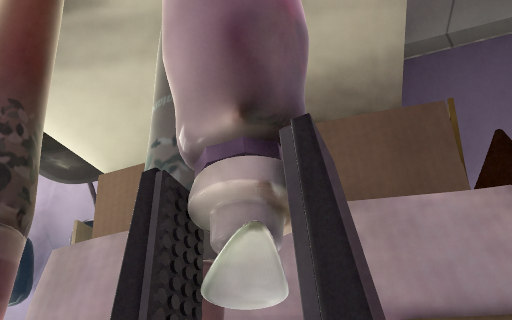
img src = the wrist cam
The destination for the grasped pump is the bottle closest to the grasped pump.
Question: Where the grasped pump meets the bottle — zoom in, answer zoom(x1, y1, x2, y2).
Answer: zoom(90, 60, 350, 320)
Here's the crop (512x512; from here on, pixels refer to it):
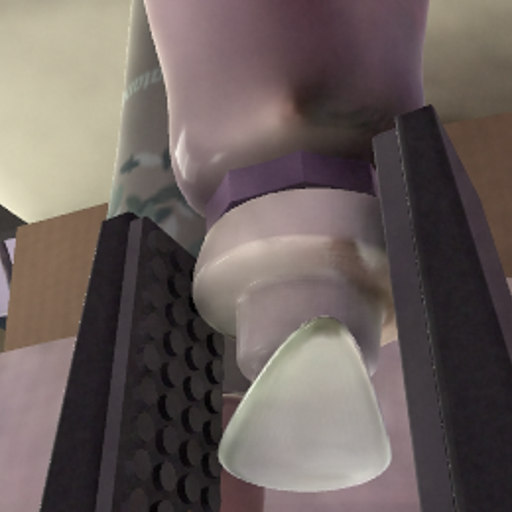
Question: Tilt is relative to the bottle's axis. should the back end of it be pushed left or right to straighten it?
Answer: right
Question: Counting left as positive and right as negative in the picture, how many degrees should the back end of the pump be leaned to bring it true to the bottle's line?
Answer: -5°
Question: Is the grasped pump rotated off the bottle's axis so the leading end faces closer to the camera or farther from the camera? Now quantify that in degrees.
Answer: farther, 10°
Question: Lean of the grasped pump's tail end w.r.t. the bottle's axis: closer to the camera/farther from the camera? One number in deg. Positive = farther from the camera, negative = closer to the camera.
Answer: -10
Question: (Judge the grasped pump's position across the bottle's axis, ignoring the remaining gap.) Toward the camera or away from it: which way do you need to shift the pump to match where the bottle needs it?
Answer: Away
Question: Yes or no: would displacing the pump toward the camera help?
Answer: No
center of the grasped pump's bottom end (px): [318, 255]
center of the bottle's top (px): [302, 231]
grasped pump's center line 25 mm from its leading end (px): [316, 436]
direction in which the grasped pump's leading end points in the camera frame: [0.00, -0.78, 0.63]
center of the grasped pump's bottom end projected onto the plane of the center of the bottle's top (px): [315, 223]
